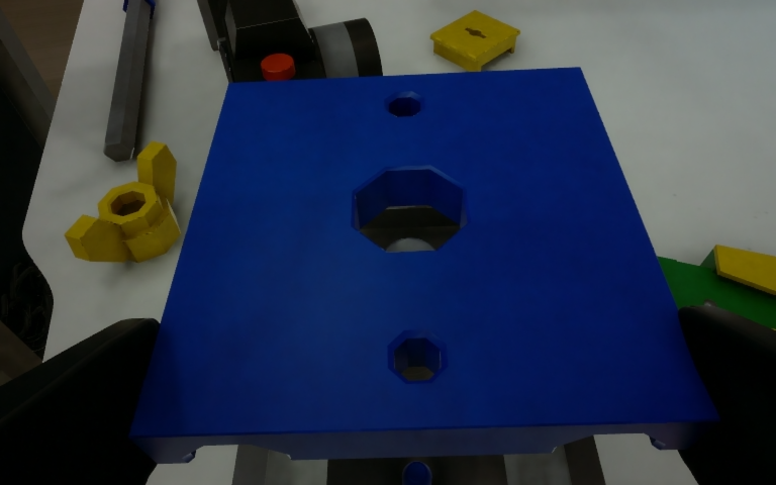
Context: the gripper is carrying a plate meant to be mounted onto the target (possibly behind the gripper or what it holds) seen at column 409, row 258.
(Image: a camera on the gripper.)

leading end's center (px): (410, 245)
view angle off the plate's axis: 39.1°
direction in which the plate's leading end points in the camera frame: [0.04, 0.63, 0.77]
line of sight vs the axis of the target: 38.3°
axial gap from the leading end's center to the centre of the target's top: 2.2 mm
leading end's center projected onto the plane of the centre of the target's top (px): (410, 251)
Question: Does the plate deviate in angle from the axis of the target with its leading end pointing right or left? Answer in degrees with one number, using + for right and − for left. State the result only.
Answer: 0.4
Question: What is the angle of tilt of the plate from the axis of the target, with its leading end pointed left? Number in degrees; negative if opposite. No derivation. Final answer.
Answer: -0.4
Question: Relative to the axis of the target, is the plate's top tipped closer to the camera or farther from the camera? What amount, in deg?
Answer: closer, 0.5°
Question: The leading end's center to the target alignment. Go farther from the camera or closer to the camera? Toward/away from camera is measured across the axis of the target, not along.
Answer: closer
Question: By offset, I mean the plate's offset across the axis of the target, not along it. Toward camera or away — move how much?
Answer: 1.9 mm toward the camera.
